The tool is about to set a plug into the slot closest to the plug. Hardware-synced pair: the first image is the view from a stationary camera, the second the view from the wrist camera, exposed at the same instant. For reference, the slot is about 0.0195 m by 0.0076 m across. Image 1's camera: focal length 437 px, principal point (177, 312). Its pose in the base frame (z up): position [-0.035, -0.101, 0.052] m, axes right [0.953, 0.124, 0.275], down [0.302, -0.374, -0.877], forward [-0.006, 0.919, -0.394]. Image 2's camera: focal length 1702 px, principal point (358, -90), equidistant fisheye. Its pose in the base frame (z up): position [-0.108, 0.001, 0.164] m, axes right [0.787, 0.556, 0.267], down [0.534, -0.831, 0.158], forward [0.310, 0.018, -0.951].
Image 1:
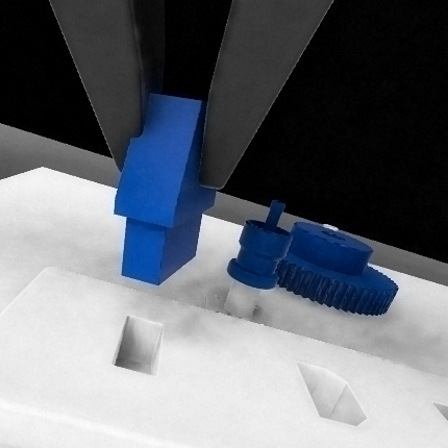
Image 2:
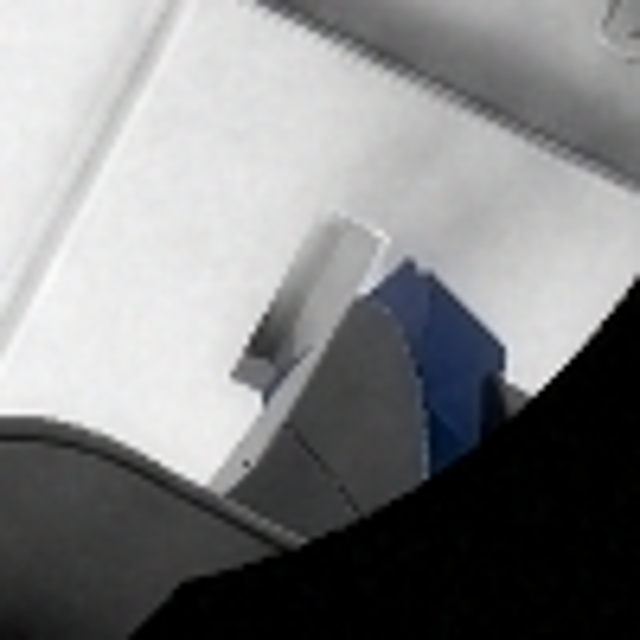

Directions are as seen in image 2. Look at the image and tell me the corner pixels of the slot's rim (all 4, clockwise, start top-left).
(324, 207), (389, 237), (294, 405), (228, 378)
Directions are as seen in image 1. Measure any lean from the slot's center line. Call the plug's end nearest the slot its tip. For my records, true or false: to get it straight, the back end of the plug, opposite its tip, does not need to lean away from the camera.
False
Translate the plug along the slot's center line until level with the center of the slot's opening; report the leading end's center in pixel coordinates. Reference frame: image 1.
(141, 336)
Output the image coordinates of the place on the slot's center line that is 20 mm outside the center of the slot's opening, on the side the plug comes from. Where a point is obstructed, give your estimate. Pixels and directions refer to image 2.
(364, 394)
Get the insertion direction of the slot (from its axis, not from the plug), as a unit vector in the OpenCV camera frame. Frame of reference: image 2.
[-0.27, -0.16, 0.95]
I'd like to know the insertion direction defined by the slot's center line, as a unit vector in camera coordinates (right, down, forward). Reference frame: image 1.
[-0.27, 0.88, 0.39]
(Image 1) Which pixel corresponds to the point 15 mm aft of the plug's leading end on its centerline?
(173, 175)
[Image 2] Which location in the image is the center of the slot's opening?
(309, 308)
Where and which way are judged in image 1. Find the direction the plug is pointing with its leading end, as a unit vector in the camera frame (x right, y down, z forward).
[-0.14, 0.89, 0.43]
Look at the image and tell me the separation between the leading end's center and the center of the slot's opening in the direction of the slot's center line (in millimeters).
14
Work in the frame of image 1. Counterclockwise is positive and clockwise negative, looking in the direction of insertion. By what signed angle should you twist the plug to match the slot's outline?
+18°
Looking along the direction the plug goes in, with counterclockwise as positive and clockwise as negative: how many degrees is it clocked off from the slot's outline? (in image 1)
-18°
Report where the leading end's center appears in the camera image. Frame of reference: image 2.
(358, 347)
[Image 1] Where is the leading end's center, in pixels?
(161, 264)
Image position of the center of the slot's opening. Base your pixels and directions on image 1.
(140, 341)
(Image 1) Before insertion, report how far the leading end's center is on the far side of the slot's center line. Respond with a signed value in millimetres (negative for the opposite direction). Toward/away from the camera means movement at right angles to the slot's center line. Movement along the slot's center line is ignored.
2
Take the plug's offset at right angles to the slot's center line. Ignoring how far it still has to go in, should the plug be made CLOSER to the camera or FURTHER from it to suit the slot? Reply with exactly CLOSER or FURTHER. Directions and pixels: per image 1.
CLOSER
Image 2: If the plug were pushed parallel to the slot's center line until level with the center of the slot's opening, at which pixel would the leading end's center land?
(318, 289)
